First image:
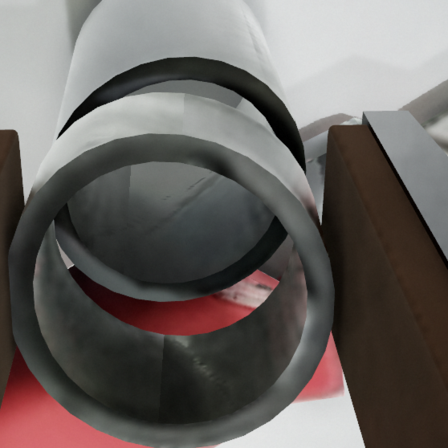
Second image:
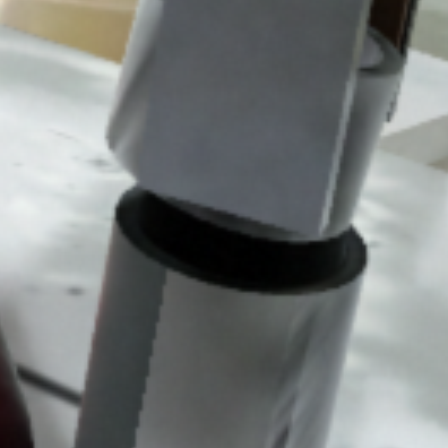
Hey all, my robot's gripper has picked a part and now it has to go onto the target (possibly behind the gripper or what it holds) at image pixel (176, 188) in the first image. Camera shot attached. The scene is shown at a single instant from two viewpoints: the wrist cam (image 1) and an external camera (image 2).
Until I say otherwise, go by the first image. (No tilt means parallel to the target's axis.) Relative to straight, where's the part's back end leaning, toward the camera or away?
It's leaning toward the camera.
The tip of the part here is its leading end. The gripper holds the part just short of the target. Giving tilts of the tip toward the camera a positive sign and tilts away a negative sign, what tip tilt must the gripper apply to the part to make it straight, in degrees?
+8°
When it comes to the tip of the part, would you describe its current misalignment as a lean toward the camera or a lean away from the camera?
Away
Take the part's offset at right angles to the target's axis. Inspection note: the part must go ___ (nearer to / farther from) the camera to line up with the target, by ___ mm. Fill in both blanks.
Nearer to, 1.8 mm
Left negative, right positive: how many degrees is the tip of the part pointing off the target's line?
2°
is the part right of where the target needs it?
no
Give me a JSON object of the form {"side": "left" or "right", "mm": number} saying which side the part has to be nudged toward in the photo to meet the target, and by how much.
{"side": "right", "mm": 0.8}
